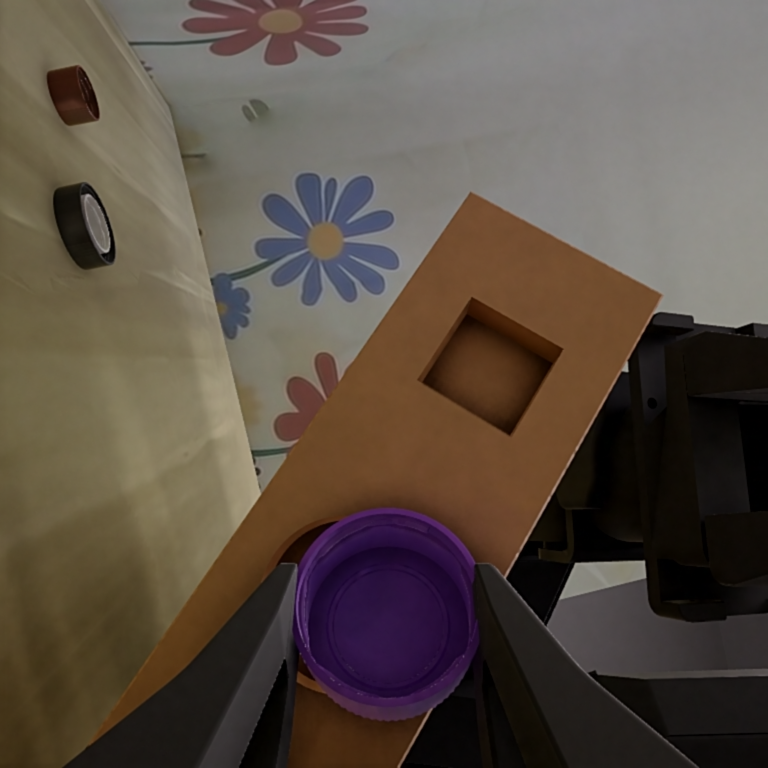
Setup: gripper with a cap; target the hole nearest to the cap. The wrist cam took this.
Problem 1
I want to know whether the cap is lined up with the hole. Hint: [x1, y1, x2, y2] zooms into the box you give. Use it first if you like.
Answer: [120, 318, 570, 768]
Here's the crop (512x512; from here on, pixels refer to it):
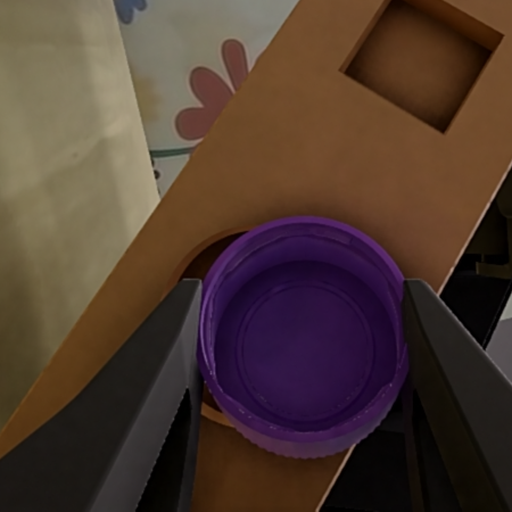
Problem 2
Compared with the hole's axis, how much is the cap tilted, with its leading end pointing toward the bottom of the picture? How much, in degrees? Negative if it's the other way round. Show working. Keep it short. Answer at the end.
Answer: Leading end at (305, 350)
10 mm back along its center line: (304, 332)
If it were straight, that would be at (305, 354)
The difference has a component of 21.7 px toward the top of the picture
At about 7.19 px/mm, that's 21.7 / 7.19 = 3.0 mm
Its tail end leans asin(3.0 / 10) = 17° that way, so its leading end points toward the bottom of the picture
Final answer: 17
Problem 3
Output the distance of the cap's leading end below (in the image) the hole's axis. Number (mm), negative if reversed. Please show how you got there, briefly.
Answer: Leading end at (305, 350), hole at (253, 322)
Gap along the axis ≈ 11.7 mm
Pushed straight in, it lands at (305, 346)
Its miss has a component of 23.1 px toward the bottom of the picture
Scale that way ≈ 6.02 px/mm
Offset = 23.1 / 6.02 = 3.8 mm
Final answer: 3.8
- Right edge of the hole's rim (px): (349, 323)
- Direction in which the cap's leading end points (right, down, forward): [0.02, 0.57, 0.82]
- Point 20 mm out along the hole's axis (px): (244, 326)
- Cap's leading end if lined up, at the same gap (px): (248, 324)
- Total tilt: 18°
